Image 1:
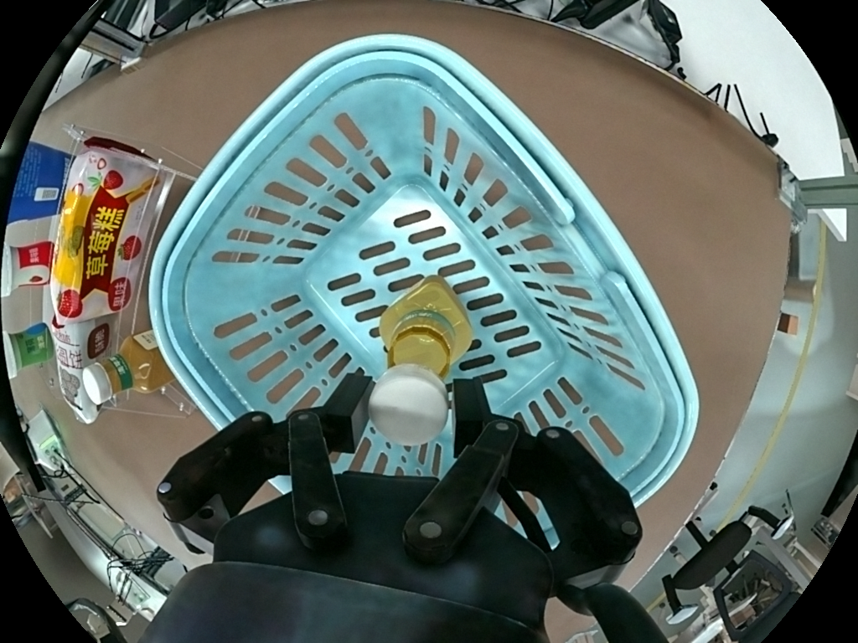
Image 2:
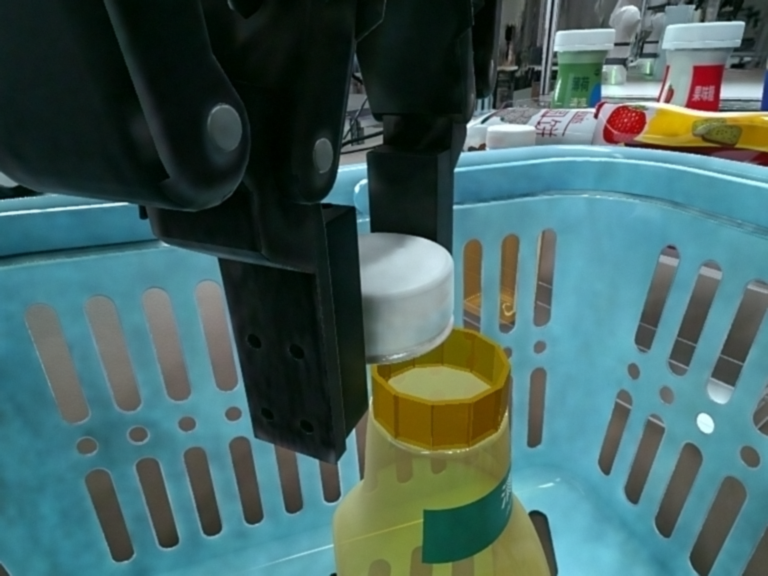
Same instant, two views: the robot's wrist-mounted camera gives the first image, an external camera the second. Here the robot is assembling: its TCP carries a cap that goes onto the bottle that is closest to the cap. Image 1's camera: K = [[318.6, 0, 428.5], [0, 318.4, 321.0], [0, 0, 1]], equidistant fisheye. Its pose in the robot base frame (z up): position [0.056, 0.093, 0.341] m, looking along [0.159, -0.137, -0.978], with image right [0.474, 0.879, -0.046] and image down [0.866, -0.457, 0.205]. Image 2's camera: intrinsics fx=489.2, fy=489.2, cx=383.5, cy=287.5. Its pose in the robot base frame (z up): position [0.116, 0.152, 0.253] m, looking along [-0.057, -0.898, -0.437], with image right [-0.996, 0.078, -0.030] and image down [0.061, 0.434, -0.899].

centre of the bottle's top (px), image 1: (418, 362)
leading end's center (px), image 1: (411, 398)
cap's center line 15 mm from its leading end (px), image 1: (408, 411)
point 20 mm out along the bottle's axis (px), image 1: (414, 377)
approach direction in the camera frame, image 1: [0.05, -0.20, 0.98]
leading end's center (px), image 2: (375, 320)
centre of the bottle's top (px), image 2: (438, 359)
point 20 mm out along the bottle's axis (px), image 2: (440, 283)
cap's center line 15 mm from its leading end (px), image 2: (372, 266)
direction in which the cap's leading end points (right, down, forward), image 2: [0.04, 0.90, 0.44]
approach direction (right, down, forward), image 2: [0.03, 0.90, 0.44]
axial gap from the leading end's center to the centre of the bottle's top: 5.0 mm
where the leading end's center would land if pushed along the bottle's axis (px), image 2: (376, 337)
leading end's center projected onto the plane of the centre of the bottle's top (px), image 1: (411, 394)
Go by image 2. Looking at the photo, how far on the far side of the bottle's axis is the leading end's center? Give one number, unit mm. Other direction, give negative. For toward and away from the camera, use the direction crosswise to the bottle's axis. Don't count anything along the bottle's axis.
10.0
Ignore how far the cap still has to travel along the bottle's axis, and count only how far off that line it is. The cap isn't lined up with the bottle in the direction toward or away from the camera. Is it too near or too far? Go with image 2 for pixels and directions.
Too far
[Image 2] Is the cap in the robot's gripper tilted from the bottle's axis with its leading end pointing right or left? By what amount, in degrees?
0 degrees
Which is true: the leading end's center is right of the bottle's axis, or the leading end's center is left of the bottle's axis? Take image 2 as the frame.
left
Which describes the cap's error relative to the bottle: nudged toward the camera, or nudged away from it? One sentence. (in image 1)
It's nudged away from the camera.
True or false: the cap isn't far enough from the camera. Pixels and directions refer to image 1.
False
